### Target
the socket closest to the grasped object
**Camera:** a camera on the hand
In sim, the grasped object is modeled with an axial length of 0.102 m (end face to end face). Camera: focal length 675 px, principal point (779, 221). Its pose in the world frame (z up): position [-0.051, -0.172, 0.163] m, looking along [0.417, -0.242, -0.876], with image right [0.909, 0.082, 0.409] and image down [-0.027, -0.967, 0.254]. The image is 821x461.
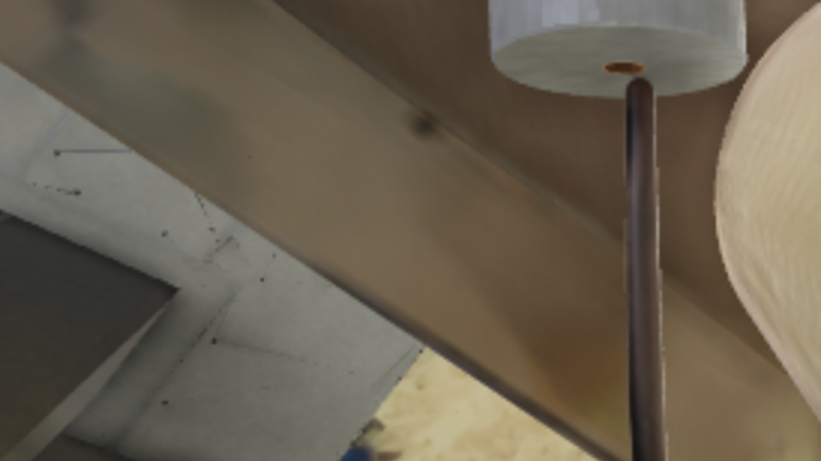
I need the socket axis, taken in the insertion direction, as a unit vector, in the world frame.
[0.00, 0.95, -0.32]
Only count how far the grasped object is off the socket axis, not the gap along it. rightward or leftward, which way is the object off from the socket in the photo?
rightward
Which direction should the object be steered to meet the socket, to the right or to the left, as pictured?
It should be steered to the left.
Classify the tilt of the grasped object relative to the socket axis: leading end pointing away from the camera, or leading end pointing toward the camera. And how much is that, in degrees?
Away, 1.3°
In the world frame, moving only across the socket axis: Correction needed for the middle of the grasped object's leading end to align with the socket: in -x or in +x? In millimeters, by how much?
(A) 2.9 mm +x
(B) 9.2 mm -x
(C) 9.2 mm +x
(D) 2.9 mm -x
D
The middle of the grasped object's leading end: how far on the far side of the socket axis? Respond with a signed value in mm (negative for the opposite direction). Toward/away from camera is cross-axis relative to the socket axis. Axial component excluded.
2.3
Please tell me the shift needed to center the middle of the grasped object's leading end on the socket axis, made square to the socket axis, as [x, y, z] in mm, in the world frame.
[-2.9, 0.5, 1.6]
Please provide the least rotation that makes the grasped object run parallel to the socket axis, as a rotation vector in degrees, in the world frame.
[1, 0, 0]
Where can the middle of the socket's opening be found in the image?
(624, 68)
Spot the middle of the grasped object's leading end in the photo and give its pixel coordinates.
(639, 78)
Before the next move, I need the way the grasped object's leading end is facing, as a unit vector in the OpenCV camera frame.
[-0.06, -1.00, 0.08]
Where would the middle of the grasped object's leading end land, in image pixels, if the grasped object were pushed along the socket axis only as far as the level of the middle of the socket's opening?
(639, 72)
